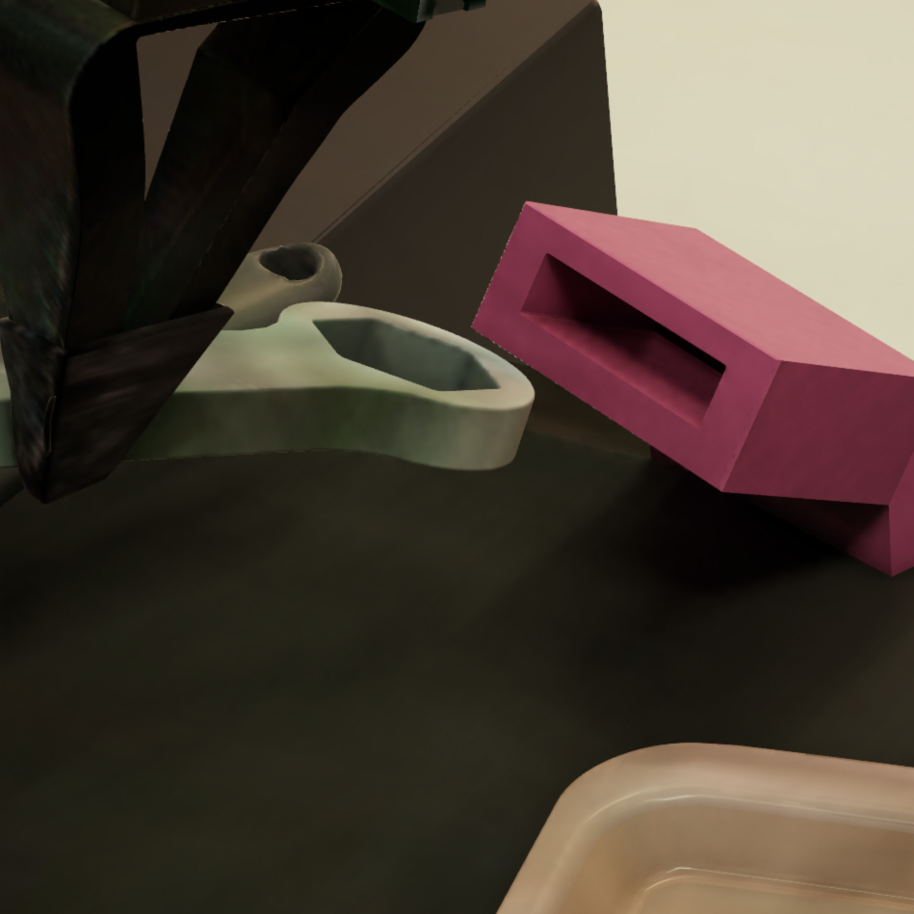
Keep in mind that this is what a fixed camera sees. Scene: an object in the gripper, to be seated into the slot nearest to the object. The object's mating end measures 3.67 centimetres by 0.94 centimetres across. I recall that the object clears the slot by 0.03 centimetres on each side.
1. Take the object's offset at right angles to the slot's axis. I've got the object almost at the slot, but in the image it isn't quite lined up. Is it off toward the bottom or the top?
bottom

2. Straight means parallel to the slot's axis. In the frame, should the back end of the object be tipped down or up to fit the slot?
up

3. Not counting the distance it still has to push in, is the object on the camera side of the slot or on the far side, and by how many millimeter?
On the far side, 2.5 mm.

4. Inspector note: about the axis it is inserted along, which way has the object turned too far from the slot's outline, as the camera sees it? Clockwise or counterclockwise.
counterclockwise

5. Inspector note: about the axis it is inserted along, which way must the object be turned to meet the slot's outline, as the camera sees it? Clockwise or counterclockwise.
clockwise

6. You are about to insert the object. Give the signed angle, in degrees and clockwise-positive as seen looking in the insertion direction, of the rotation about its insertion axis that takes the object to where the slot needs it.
+3°
